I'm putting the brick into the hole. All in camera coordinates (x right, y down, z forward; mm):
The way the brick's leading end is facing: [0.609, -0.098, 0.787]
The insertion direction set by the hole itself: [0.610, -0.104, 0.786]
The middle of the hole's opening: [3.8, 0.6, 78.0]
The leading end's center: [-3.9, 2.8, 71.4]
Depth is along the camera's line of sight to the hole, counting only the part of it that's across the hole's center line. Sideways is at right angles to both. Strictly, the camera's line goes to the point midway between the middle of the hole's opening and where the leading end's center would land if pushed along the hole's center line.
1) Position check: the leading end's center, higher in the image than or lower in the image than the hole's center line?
lower
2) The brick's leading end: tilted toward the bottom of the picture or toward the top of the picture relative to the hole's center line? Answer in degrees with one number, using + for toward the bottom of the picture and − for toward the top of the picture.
0
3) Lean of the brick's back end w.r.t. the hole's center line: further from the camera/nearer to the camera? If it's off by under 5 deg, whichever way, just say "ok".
ok
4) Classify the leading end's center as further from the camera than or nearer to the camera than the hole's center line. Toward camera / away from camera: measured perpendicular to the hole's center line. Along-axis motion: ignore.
further
